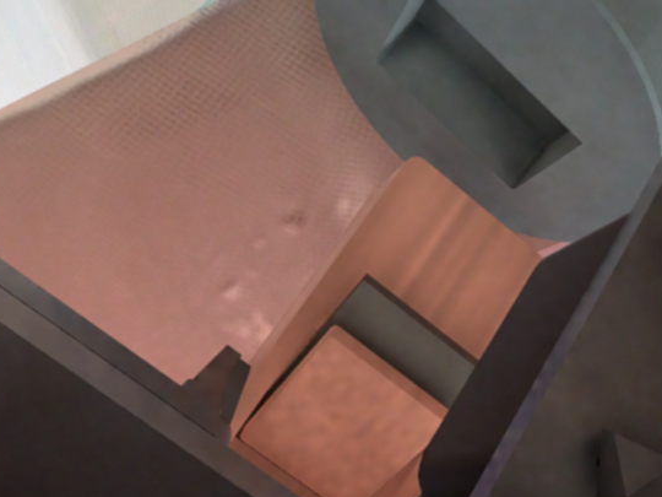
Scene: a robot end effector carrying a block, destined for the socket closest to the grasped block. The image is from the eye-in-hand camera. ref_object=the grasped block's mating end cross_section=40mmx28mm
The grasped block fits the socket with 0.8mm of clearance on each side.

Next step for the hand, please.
Swing the block's rear end 4.8° left, pivoting on its leading end. Shift the block 16.2 mm left and 21.0 mm to the near side. Then guide it straight in.
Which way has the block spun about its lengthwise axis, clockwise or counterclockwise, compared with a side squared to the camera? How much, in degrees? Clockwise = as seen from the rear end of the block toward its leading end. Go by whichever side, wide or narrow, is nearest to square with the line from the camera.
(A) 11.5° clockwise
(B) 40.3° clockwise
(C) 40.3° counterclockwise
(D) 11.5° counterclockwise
A
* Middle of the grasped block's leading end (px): [460, 229]
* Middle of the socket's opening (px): [470, 98]
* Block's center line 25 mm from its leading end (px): [400, 316]
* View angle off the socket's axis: 57.6°
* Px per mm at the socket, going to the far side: 2.8
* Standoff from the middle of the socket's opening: 13.2 mm
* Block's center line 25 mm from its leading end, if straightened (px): [392, 311]
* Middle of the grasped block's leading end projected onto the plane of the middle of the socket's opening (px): [494, 187]
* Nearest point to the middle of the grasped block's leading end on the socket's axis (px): [431, 143]
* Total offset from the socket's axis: 26.5 mm
